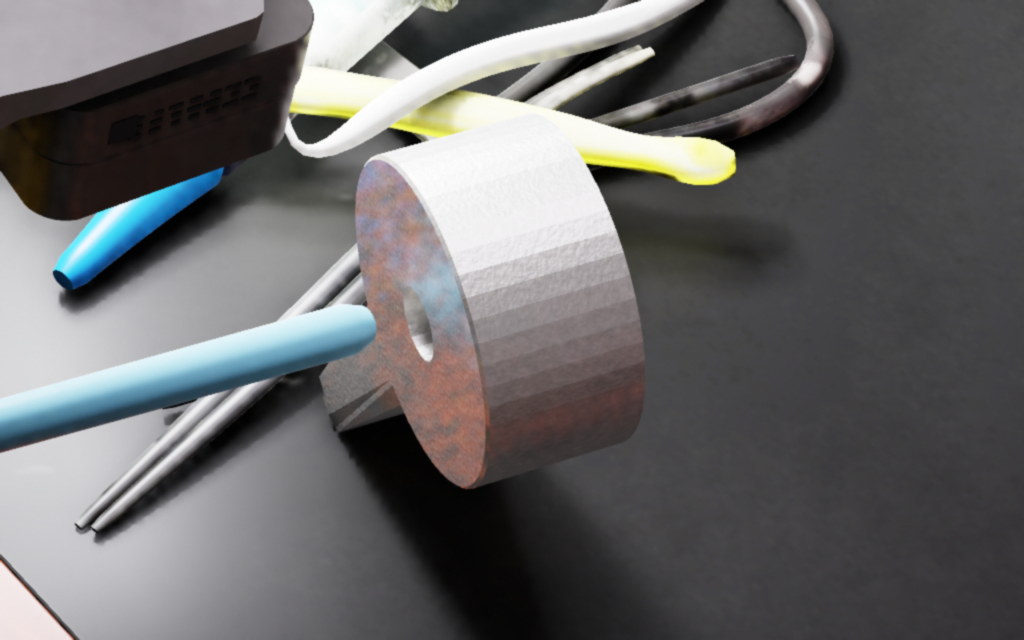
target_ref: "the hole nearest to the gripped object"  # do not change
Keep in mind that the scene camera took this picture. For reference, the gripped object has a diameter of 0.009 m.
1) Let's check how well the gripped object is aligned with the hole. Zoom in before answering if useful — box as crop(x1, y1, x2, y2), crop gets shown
crop(160, 200, 510, 550)
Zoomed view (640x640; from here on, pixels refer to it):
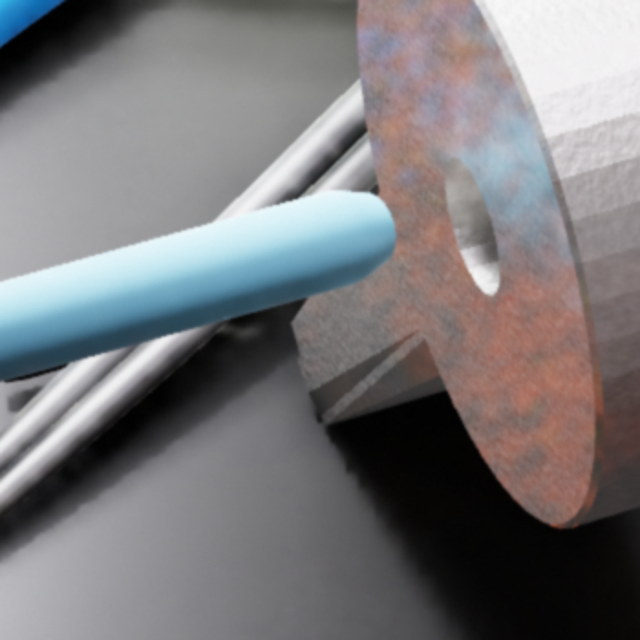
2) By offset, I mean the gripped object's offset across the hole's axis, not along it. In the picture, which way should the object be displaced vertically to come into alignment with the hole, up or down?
Down
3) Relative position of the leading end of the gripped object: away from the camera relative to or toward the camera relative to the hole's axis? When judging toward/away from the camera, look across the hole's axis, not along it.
away
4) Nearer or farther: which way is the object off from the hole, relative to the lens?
Farther
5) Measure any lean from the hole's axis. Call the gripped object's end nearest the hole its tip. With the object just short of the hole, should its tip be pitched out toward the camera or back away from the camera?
Out toward the camera
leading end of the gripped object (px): [373, 228]
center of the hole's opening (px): [472, 226]
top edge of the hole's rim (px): [452, 156]
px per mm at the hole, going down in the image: 10.7
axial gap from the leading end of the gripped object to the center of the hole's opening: 7.3 mm
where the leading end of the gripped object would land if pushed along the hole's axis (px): [444, 208]
